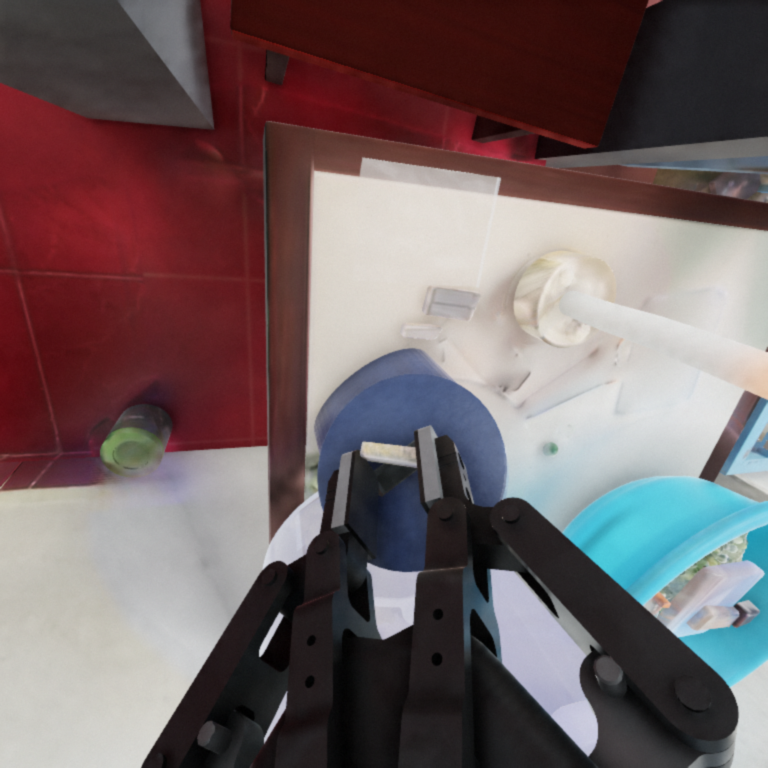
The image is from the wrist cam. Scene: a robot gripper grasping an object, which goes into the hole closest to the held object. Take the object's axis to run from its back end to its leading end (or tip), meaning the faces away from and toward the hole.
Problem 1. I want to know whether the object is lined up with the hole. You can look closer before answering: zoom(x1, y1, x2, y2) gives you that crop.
zoom(350, 400, 470, 520)
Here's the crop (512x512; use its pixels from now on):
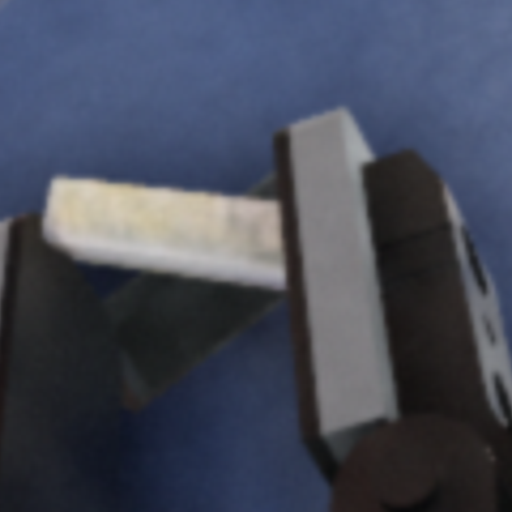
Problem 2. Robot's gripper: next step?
Roll the object 44 deg anticlockwise, as seen from its back end. Then slide it straight in.
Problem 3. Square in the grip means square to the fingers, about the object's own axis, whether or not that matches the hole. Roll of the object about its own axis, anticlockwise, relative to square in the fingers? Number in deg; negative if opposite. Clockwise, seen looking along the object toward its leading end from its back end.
-24
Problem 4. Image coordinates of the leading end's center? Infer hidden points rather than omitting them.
(198, 247)
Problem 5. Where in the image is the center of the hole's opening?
(231, 271)
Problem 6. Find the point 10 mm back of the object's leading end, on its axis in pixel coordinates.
(164, 224)
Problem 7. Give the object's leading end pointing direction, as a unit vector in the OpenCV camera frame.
[0.34, 0.38, 0.86]
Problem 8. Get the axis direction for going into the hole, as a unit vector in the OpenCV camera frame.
[0.34, 0.37, 0.86]
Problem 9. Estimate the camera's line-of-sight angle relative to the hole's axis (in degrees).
21 deg
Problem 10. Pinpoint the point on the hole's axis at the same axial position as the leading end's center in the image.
(198, 248)
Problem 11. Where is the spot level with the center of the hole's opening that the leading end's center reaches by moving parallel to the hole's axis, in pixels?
(231, 270)
